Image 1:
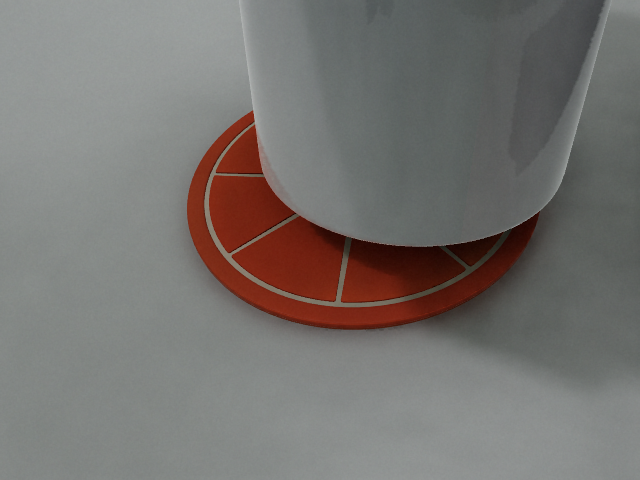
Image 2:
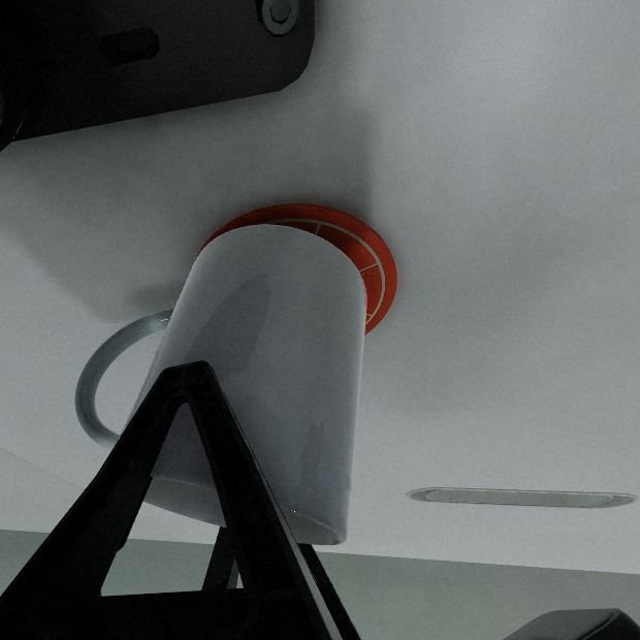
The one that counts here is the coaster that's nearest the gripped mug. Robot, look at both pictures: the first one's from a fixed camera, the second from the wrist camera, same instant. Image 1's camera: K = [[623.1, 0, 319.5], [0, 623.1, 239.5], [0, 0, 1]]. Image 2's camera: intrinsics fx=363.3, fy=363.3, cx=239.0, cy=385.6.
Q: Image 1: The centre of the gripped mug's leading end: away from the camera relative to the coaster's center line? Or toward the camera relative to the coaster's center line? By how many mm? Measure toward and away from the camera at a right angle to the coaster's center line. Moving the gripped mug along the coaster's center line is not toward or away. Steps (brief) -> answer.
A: Image 1: leading end at (408, 155), coaster at (358, 177)
Image 2: leading end at (276, 296), coaster at (289, 300)
Let g be the gap along the axis, d the offset away from image 1's camera, and s the offset to the right in image 1
s ≈ 13.8 mm
In image 1 it looks 4.8 mm out along the axis: 0.74 g + 0.68 d - 0.04 s = 4.8
In image 2 it looks -5.8 mm across the axis (right is positive): -0.8 d - 0.6 s = -5.8
Solving: g = 10.1 mm, d = -3.1 mm
Final answer: Toward, 3.1 mm
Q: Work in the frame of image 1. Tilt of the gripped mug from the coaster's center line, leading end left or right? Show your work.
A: Leading end at (408, 155)
30 mm back along its center line: (414, 47)
If it were straight, that would be at (408, 56)
The difference has a component of 7.9 px right
At about 4.33 px/mm, that's 7.9 / 4.33 = 1.8 mm
Its rear end leans asin(1.8 / 30) = 3° that way, so its leading end points left
Final answer: Left
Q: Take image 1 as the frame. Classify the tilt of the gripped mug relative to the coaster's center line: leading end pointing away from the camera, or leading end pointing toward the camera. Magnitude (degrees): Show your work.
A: If it were straight, the gripped mug would be seen about 49° from end-on
It's seen about 58° from end-on
Its rear end leans 58 - 49 = 9° away from the camera, so its leading end points toward the camera
Final answer: Toward, 9°
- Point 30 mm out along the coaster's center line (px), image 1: (351, 89)
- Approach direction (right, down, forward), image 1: [0.11, 0.66, 0.74]
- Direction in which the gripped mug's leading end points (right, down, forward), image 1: [0.04, 0.76, 0.64]
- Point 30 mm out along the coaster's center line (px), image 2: (288, 349)
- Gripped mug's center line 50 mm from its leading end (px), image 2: (252, 392)
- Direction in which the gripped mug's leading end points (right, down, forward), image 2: [0.24, -0.86, 0.45]
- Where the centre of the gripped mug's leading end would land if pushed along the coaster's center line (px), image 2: (277, 281)
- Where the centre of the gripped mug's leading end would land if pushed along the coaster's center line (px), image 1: (408, 182)
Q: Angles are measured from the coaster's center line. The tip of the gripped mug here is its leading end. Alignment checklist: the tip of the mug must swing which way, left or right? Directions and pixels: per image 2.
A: left
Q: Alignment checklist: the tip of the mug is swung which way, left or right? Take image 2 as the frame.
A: right
